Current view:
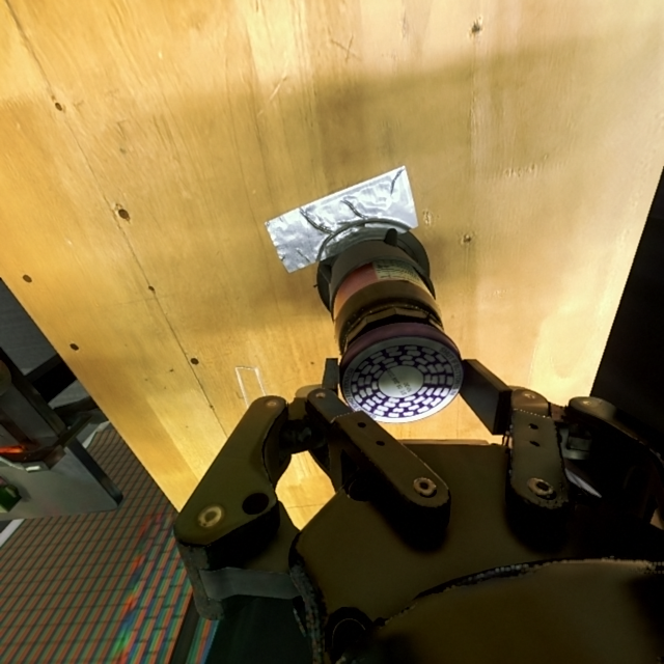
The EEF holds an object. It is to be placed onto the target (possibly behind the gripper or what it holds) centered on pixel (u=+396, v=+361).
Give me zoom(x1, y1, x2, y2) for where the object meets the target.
zoom(270, 250, 500, 480)
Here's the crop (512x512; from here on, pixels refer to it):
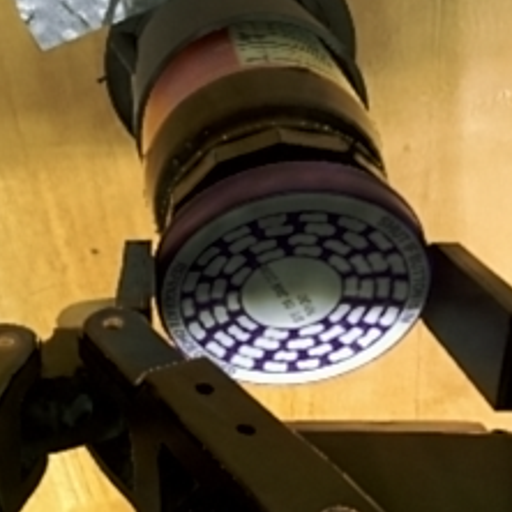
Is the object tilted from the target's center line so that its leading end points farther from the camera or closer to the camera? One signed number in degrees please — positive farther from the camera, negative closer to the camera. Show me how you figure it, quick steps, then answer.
Leading end at (286,272)
10 mm back along its center line: (293,301)
If it were straight, that would be at (293,298)
The difference has a component of 2.8 px farther from the camera
At about 3.27 px/mm, that's 2.8 / 3.27 = 0.9 mm
Its tail end leans asin(0.9 / 10) = 5° that way, so its leading end points closer to the camera
Final answer: -5
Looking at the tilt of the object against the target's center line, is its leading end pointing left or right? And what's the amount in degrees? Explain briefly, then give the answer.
Leading end at (286,272)
10 mm back along its center line: (293,301)
If it were straight, that would be at (293,298)
The difference has a component of 0.9 px left
At about 4.31 px/mm, that's 0.9 / 4.31 = 0.2 mm
Its tail end leans asin(0.2 / 10) = 1° that way, so its leading end points right
Final answer: right, 1°
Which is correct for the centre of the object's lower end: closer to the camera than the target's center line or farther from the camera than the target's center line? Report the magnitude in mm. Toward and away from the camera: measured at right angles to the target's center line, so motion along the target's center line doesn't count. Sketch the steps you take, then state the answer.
Leading end at (286,272), target at (281,248)
Gap along the axis ≈ 5.8 mm
Pushed straight on, it lands at (282,258)
Its miss has a component of 10.4 px farther from the camera
Scale that way ≈ 3.16 px/mm
Offset = 10.4 / 3.16 = 3.3 mm
Final answer: farther, 3.3 mm
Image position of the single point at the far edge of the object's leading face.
(310,358)
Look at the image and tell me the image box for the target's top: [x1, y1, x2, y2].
[163, 142, 403, 336]
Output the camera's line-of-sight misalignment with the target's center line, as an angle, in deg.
37°
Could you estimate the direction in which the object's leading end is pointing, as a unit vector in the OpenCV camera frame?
[0.01, -0.57, 0.82]
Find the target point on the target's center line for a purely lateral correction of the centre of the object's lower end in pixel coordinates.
(285,261)
